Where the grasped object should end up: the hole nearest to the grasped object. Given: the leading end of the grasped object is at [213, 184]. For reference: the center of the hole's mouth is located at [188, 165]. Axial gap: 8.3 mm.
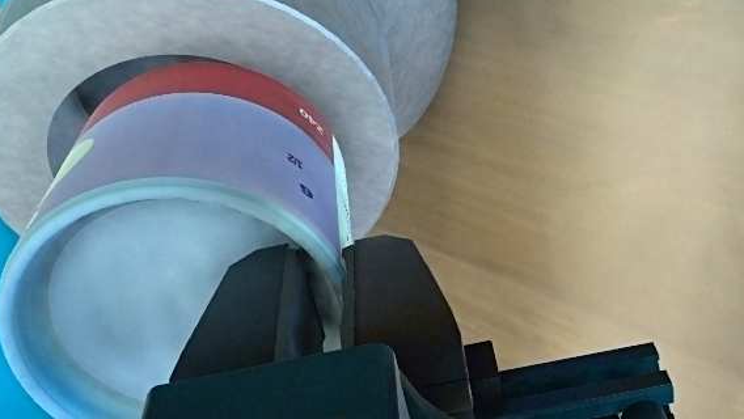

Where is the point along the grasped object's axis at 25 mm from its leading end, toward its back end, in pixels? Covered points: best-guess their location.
[200, 243]

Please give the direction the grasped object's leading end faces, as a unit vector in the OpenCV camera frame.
[-0.08, -0.51, 0.86]

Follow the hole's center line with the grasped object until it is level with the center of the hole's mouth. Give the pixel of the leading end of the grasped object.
[215, 160]

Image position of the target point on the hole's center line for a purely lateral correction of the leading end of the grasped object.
[185, 188]

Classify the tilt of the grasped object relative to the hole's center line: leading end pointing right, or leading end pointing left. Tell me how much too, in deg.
3° right

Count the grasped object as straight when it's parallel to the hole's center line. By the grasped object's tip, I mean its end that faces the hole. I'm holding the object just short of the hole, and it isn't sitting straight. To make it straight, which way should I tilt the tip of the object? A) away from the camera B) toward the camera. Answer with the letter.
B

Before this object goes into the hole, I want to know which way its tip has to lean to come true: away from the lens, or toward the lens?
Toward the lens

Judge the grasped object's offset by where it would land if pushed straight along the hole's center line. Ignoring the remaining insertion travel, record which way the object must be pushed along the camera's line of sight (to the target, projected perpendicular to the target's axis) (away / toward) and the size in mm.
Away, 2 mm
